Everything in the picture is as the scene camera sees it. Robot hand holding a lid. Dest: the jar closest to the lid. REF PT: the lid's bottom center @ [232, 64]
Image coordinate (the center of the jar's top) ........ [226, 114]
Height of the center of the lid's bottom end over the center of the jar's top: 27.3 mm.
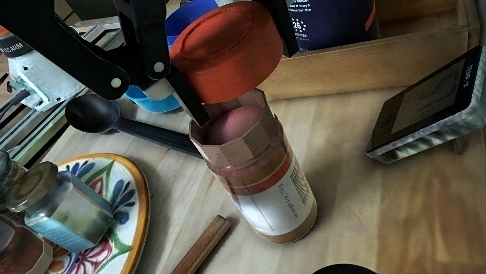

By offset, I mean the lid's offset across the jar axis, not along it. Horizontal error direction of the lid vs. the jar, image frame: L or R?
R

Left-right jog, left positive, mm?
16.4 mm

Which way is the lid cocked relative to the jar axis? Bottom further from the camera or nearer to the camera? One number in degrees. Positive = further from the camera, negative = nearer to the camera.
+3

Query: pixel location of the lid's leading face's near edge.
[249, 92]

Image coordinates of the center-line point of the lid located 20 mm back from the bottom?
[215, 33]

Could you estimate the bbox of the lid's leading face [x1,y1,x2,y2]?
[184, 29, 283, 103]

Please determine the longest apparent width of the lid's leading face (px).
109 px

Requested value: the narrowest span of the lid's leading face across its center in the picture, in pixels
59 px

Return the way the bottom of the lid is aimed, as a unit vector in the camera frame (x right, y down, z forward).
[0.39, 0.61, 0.69]

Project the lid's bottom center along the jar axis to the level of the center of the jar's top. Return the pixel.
[251, 101]
